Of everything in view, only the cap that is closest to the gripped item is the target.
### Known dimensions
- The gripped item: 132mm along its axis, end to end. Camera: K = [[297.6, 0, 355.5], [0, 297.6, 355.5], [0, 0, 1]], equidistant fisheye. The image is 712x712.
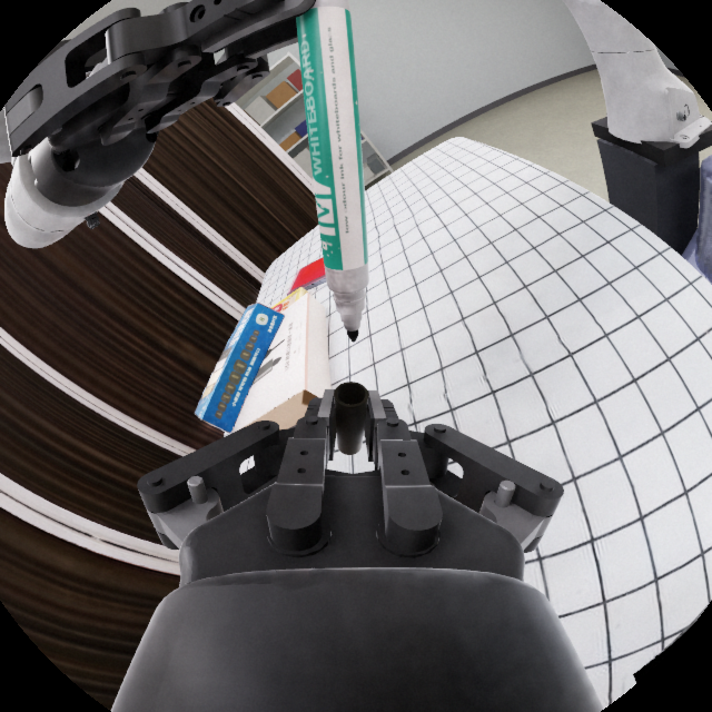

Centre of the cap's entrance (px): (351, 393)
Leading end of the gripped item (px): (353, 341)
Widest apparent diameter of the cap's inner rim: 29 px
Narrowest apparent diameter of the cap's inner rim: 21 px
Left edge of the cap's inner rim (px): (336, 392)
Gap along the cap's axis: 22.8 mm
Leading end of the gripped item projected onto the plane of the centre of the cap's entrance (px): (352, 379)

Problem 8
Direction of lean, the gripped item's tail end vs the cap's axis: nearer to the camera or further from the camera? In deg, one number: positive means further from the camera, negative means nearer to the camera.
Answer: -1.5

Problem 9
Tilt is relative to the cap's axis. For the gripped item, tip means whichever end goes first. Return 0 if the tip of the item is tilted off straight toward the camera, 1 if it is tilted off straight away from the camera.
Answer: 1

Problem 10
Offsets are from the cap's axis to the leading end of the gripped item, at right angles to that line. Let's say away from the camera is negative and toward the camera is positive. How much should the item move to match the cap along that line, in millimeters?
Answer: +9.0 mm

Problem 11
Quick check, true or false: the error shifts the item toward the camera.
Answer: False

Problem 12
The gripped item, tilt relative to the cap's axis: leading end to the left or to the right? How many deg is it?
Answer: Right, 5.9 degrees

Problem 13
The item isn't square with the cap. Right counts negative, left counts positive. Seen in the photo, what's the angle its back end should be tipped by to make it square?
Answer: -5.9°
